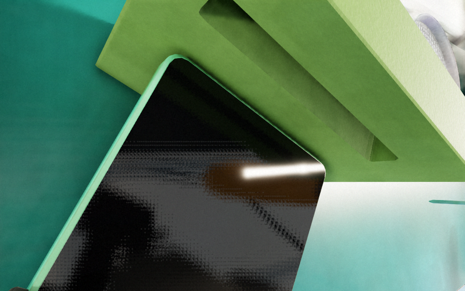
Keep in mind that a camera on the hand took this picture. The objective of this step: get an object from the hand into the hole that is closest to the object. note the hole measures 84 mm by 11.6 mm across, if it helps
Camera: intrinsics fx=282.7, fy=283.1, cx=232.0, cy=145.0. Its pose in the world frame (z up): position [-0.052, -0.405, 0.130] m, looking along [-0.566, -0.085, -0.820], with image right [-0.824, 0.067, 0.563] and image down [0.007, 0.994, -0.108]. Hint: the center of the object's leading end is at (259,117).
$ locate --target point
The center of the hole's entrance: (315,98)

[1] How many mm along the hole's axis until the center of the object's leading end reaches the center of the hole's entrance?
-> 2 mm
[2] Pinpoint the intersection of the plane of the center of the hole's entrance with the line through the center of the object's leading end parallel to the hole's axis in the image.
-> (260,113)
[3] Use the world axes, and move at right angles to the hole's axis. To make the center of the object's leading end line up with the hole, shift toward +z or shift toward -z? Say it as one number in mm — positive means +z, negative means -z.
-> 25
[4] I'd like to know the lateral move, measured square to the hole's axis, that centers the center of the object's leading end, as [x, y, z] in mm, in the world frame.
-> [-0.5, 0.3, 25.4]
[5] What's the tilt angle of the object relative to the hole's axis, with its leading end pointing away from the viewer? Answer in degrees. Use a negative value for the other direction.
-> -1
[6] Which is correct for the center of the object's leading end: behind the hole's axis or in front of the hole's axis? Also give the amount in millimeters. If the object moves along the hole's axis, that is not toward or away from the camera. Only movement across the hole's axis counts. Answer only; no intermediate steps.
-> 20 mm behind
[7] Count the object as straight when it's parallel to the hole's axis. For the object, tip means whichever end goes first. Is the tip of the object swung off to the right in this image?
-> Yes.
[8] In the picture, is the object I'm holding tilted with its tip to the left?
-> No
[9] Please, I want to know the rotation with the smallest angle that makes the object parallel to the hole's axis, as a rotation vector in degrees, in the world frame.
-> [2, -1, 0]
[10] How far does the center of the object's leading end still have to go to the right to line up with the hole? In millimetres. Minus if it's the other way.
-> 16
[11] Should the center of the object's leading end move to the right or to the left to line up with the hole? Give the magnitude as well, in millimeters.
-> 16 mm right
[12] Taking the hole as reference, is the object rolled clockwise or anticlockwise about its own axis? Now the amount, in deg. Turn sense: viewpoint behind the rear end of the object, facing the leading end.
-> 0°
